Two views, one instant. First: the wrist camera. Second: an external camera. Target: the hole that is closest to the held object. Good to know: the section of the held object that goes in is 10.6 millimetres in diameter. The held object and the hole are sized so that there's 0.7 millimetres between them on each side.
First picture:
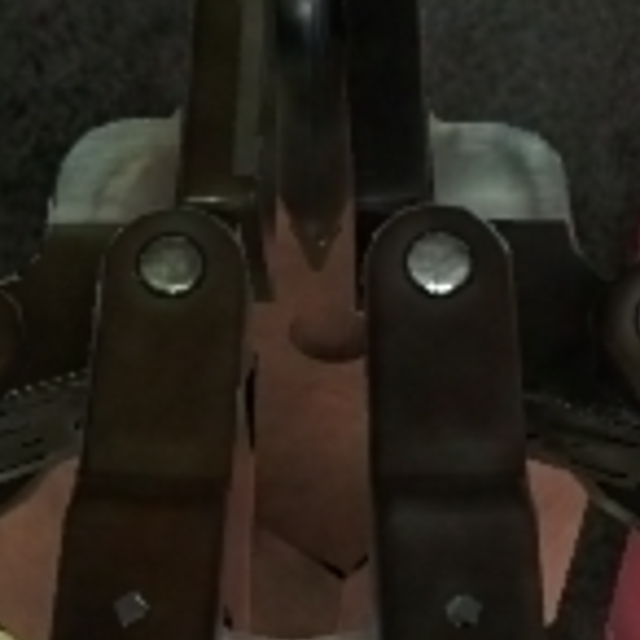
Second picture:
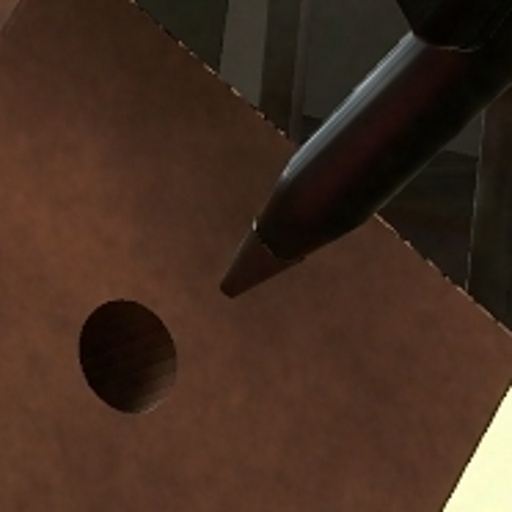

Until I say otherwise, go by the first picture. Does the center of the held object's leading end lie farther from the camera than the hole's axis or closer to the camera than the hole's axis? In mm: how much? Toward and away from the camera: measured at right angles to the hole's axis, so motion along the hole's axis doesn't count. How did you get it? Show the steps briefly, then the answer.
The first picture: leading end at (316, 265), hole at (332, 334)
The second picture: leading end at (228, 289), hole at (128, 356)
Let g be the gap along the axis, d the offset away from the first picture's camera, and s the offset to the right in the first picture
s ≈ -3.1 mm
In the first picture it looks 8.8 mm out along the axis: 0.78 g + 0.62 d + 0.01 s = 8.8
In the second picture it looks -2.7 mm across the axis (down is positive): 0.93 d - 0.36 s = -2.7
Solving: g = 14.6 mm, d = -4.1 mm
Answer: 4.1 mm closer

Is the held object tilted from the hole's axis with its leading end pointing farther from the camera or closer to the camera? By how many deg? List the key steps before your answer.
If it were straight, the held object would be seen about 54° from end-on
It's seen about 33° from end-on
Its back end leans 54 - 33 = 21° closer to the camera, so its leading end points farther from the camera
Answer: 21 deg farther
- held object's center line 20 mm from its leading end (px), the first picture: (315, 173)
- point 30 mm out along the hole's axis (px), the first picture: (353, 150)
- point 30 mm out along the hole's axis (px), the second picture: (291, 293)
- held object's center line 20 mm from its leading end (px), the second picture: (336, 180)
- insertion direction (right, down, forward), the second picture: [-0.57, 0.19, 0.80]
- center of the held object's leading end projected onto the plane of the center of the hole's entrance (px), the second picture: (150, 320)
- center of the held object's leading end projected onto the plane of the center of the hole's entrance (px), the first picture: (307, 351)

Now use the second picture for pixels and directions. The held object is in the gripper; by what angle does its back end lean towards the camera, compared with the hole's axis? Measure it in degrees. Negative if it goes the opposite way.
-11

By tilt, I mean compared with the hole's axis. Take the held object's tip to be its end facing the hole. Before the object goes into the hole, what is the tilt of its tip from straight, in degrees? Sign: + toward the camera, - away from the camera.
+11°
